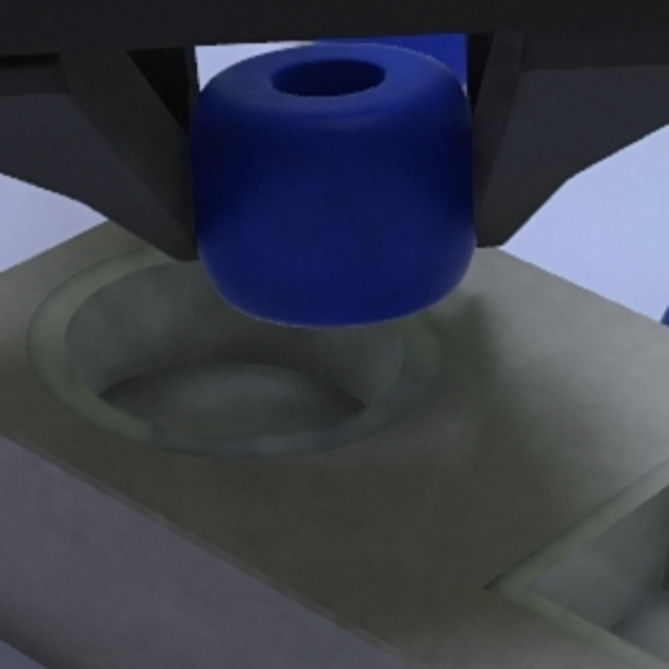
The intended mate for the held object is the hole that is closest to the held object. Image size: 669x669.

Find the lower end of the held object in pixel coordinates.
(340, 284)

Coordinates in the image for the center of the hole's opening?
(234, 342)

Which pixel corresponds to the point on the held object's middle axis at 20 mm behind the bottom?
(328, 89)

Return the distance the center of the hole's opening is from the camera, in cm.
28.3 cm

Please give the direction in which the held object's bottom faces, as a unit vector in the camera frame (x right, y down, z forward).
[0.06, 0.91, 0.41]

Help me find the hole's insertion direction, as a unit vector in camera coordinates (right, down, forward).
[-0.05, 0.84, 0.53]

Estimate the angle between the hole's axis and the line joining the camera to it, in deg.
58.0°

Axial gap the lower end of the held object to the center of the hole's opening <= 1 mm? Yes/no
No

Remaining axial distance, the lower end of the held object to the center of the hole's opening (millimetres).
7.1 mm

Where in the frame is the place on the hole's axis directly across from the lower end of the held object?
(237, 280)

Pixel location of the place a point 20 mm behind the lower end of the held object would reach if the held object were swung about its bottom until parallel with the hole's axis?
(352, 101)

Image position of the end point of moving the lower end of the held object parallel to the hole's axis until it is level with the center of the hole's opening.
(336, 346)

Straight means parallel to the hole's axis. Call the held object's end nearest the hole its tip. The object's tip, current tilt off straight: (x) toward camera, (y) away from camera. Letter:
x

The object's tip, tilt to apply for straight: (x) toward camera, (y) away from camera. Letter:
y

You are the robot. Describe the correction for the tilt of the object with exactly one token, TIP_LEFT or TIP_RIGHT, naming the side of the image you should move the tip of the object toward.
TIP_LEFT

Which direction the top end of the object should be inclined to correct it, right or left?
It should be inclined to the right.
